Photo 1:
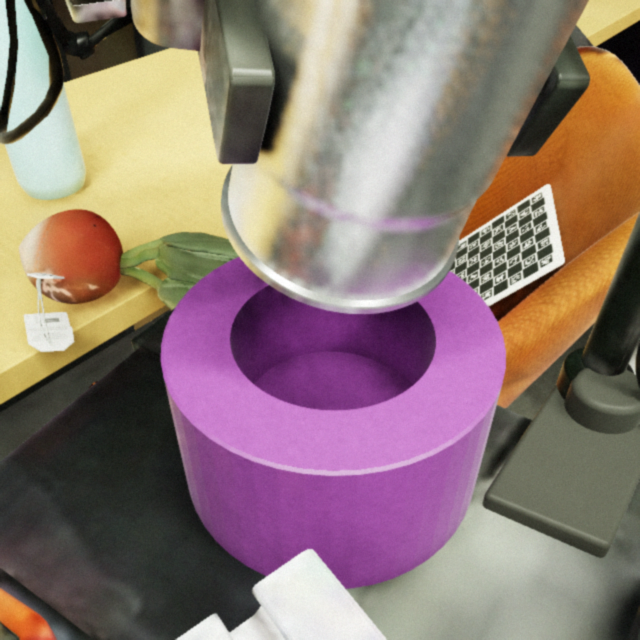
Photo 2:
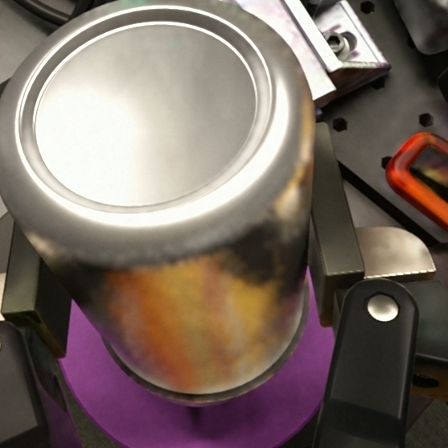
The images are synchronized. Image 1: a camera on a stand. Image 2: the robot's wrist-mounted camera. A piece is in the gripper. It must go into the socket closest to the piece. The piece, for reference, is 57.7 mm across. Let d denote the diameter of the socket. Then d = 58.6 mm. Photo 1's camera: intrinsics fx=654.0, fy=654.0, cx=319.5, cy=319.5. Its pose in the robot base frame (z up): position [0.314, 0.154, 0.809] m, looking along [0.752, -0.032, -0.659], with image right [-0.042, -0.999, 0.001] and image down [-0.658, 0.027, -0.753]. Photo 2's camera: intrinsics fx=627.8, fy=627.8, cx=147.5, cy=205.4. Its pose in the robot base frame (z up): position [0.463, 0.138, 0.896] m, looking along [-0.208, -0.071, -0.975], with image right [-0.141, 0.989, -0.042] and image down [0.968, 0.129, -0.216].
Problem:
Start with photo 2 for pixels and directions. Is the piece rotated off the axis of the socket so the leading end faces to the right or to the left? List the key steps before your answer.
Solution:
Leading end at (199, 292)
50 mm back along its center line: (172, 204)
If it were straight, that would be at (209, 272)
The difference has a component of 35.5 px to the left
At about 5.08 px/mm, that's 35.5 / 5.08 = 7.0 mm
Its top leans asin(7.0 / 50) = 8° that way, so its leading end points to the right
So: right

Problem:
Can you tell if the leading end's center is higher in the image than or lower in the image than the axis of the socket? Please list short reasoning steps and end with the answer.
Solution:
Leading end at (199, 292), socket at (197, 314)
Gap along the axis ≈ 41.6 mm
Pushed straight in, it lands at (194, 302)
Its miss has a component of 11.9 px toward the top of the picture
Scale that way ≈ 3.03 px/mm
Offset = 11.9 / 3.03 = 3.9 mm
So: higher

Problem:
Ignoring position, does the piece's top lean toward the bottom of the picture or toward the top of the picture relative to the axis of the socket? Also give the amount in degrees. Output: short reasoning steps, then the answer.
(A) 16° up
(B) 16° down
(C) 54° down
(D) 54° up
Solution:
Leading end at (199, 292)
50 mm back along its center line: (172, 204)
If it were straight, that would be at (209, 272)
The difference has a component of 69.4 px toward the top of the picture
At about 5.01 px/mm, that's 69.4 / 5.01 = 13.9 mm
Its top leans asin(13.9 / 50) = 16° that way, so its leading end points toward the bottom of the picture
So: A
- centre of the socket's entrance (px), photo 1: (332, 332)
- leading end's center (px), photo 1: (341, 214)
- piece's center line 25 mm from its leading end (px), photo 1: (367, 132)
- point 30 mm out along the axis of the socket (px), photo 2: (201, 310)
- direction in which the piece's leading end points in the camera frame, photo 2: [0.18, 0.47, 0.86]
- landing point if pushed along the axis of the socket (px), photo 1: (338, 341)

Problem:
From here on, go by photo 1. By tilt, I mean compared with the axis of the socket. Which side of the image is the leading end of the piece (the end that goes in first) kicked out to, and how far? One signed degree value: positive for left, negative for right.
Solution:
11°

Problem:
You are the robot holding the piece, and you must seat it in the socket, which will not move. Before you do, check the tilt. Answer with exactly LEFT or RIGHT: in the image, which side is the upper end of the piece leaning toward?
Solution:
RIGHT
